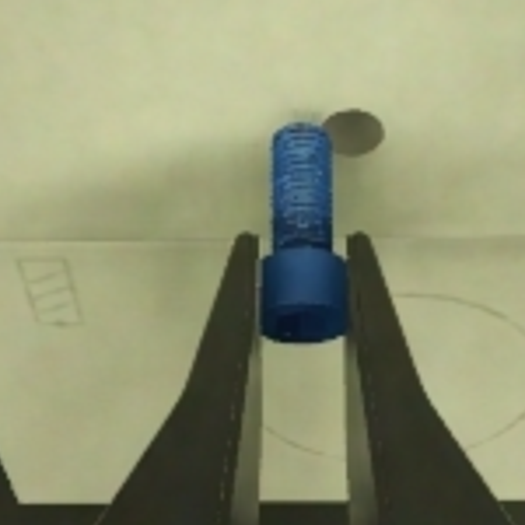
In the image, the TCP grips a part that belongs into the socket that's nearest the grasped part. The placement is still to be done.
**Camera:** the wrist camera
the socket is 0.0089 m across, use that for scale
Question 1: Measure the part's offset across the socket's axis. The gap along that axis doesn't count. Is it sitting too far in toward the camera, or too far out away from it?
Too far in toward the camera
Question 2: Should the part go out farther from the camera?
Yes
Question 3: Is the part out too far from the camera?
No
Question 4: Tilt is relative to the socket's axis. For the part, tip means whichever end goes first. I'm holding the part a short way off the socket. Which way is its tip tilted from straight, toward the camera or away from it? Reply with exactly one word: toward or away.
toward
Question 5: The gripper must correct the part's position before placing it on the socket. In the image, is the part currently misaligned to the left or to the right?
To the left
